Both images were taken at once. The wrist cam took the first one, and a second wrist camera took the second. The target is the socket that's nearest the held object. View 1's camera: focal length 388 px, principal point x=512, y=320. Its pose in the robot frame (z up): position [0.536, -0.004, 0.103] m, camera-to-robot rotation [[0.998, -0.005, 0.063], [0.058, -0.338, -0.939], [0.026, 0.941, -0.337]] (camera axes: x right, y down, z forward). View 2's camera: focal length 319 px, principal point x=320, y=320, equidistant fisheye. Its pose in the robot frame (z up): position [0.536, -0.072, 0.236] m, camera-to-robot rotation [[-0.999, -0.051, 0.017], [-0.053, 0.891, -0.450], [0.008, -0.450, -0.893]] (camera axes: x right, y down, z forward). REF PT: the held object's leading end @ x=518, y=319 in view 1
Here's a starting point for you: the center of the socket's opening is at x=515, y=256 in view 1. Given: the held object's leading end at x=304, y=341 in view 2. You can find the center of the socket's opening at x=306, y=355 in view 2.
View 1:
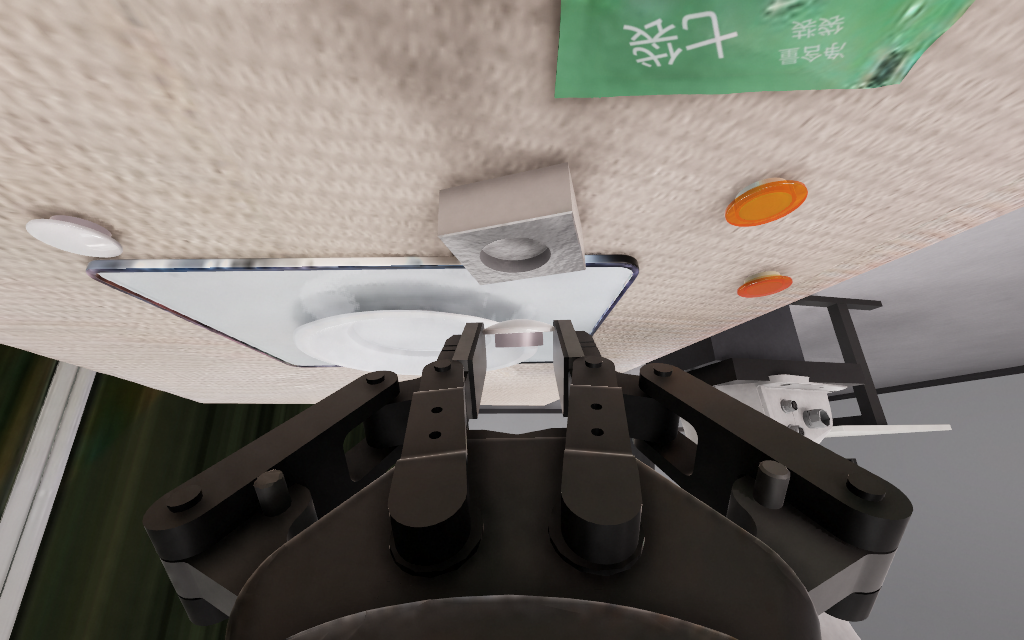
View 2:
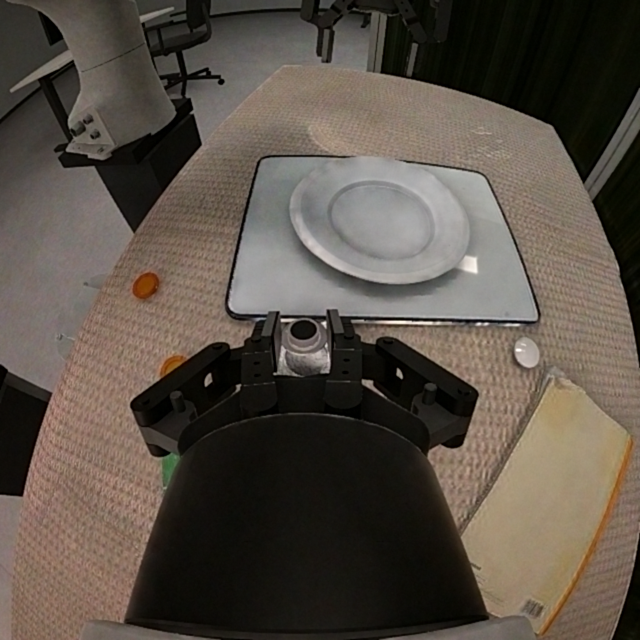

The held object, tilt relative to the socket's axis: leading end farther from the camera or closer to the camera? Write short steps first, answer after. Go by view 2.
Leading end at x=304, y=341
10 mm back along its center line: x=303, y=330
If it were straight, that would be at x=303, y=334
The difference has a component of 4.5 px farther from the camera
At about 1.51 px/mm, that's 4.5 / 1.51 = 3.0 mm
Its rear end leans asin(3.0 / 10) = 17° that way, so its leading end points closer to the camera
Answer: closer
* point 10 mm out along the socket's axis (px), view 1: x=515, y=277
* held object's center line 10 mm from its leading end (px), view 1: x=519, y=344
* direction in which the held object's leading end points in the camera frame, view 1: [-0.05, -1.00, 0.04]
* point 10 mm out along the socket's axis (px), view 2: x=305, y=350
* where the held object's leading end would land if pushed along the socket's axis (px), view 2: x=305, y=356
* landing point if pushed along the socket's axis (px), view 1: x=516, y=255
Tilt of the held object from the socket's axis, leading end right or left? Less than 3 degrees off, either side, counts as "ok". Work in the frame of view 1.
ok
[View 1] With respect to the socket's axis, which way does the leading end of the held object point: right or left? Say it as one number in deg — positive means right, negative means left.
-1
